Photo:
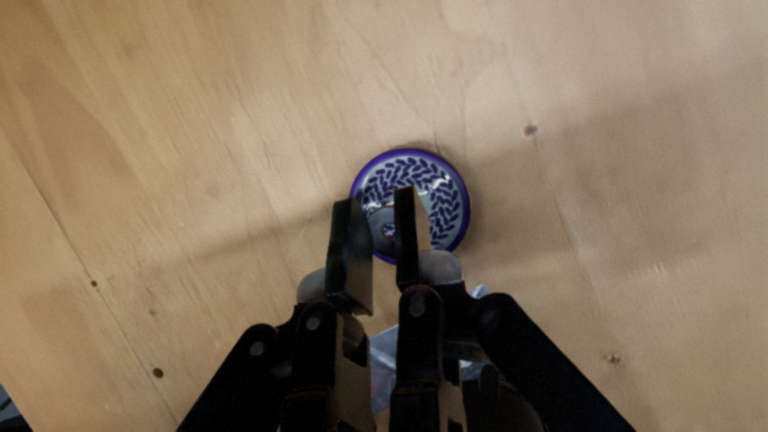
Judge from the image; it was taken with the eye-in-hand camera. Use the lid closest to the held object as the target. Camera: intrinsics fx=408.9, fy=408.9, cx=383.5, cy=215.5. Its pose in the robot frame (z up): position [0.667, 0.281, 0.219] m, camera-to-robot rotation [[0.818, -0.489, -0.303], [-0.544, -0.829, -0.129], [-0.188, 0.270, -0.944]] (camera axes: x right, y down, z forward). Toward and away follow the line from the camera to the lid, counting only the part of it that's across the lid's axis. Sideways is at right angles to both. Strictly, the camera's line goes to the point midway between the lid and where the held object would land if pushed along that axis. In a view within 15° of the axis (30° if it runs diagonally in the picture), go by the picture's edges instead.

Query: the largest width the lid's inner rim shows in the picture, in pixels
109 px
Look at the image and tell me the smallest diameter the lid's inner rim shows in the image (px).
104 px
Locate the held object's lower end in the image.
(392, 229)
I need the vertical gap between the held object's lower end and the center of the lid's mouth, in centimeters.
6.13 cm
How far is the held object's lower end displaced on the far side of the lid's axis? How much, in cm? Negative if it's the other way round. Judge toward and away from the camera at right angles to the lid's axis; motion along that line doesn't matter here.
-0.91
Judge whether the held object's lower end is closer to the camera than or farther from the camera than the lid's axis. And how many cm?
closer, 0.91 cm
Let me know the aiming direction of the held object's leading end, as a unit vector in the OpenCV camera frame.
[0.20, -0.33, 0.92]
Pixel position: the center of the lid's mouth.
(407, 210)
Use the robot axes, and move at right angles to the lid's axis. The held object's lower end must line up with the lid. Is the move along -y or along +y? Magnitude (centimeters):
-y, 0.61 cm
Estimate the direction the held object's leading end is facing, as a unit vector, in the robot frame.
[0.05, 0.04, -1.00]
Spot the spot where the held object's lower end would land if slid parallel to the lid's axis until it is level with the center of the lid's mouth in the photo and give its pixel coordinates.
(412, 194)
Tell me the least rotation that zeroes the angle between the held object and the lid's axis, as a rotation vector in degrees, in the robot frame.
[-2, 3, 0]
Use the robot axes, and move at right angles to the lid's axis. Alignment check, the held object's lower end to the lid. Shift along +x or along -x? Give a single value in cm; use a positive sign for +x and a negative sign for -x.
-0.70
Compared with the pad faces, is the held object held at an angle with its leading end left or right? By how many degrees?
Hard to tell from this view: probably between 7° left and 25° right. I'd look again from closer, or from another side.
